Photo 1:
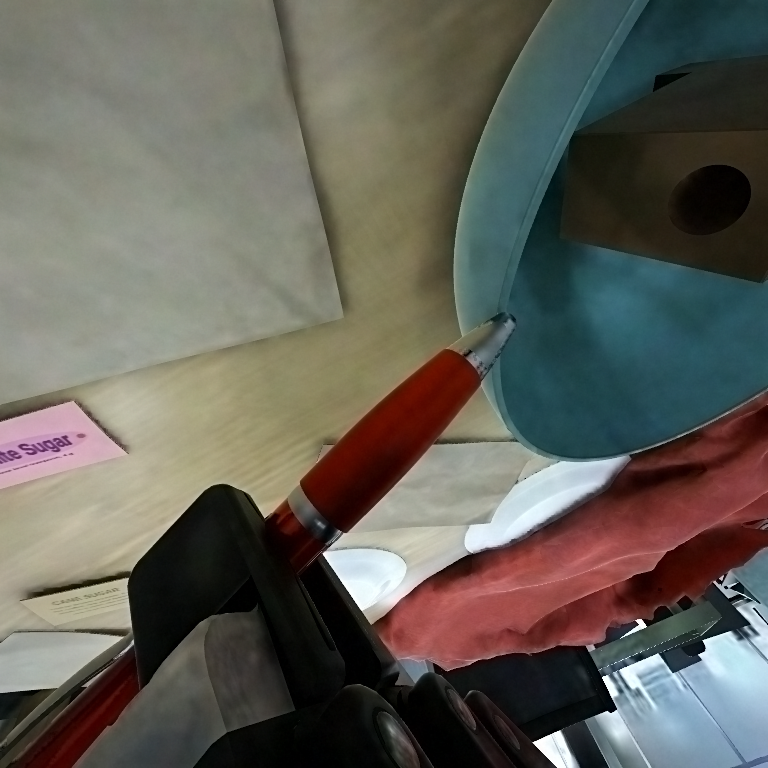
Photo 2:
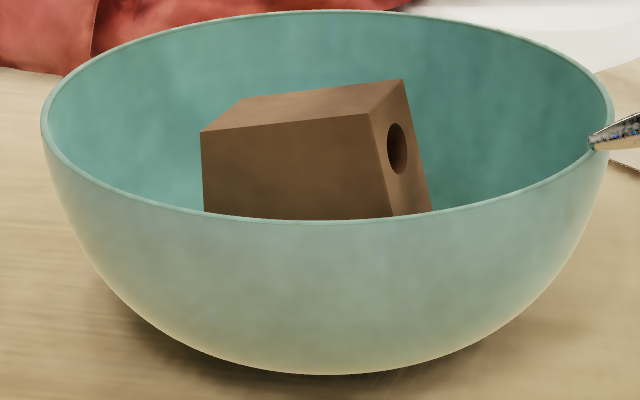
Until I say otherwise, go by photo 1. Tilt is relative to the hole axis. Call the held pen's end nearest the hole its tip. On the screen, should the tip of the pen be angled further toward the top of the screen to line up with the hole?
No
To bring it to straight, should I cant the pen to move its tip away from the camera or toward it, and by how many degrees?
Tip away from the camera, 3°
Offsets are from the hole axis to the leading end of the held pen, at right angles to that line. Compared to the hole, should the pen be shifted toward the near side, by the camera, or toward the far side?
Toward the near side, 5.2 mm.
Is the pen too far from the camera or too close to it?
Too far from the camera, by 5.2 mm.
